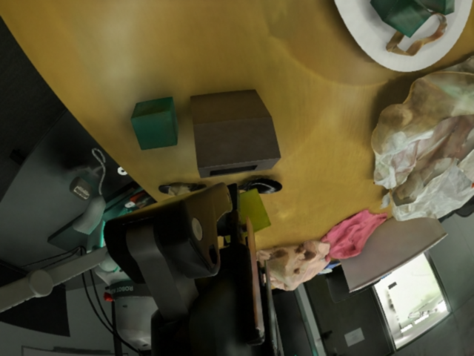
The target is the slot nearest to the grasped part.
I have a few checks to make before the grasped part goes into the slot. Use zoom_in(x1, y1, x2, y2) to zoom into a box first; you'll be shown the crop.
zoom_in(180, 150, 290, 260)
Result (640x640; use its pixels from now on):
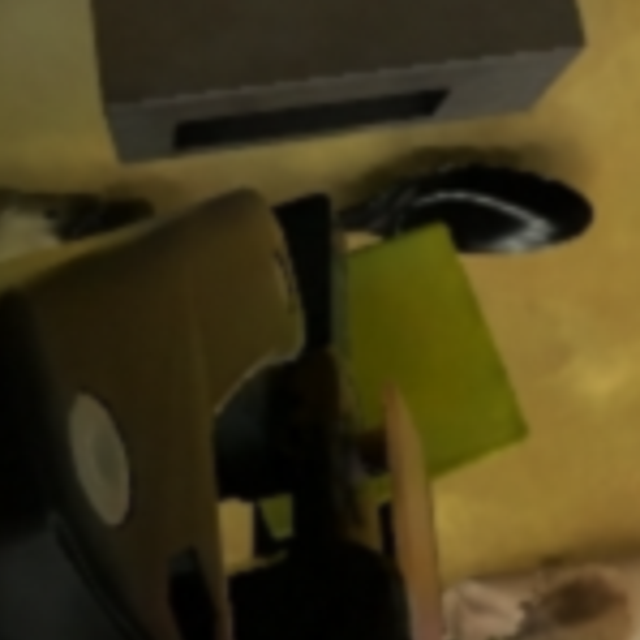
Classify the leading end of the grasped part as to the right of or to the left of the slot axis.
Left
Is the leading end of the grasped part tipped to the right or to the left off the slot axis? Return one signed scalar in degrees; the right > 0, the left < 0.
-12
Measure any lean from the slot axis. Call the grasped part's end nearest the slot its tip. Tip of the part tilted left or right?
Left
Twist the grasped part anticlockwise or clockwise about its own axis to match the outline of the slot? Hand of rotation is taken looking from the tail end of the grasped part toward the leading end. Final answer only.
Clockwise
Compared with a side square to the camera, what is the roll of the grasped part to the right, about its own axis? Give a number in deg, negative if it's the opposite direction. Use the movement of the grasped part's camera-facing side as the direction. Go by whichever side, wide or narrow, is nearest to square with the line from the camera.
-3
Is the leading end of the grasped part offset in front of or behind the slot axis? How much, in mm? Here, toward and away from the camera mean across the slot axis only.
Unclear from this view: probably between 5.0 mm in front and 5.0 mm behind. I'd look again from closer, or from another side.
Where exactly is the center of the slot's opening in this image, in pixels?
(309, 119)
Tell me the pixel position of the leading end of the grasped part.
(316, 266)
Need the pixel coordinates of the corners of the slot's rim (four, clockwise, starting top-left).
(170, 123), (453, 87), (433, 116), (173, 150)
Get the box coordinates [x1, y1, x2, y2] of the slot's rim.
[170, 87, 453, 150]
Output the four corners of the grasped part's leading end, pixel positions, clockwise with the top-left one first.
(185, 310), (440, 211), (440, 225), (202, 317)
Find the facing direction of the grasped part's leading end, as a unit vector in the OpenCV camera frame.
[-0.35, -0.91, 0.19]
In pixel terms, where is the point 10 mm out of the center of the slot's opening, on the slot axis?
(321, 196)
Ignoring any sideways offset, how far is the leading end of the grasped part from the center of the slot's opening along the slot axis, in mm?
19.1 mm
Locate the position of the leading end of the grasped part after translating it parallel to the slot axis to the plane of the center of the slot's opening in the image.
(293, 115)
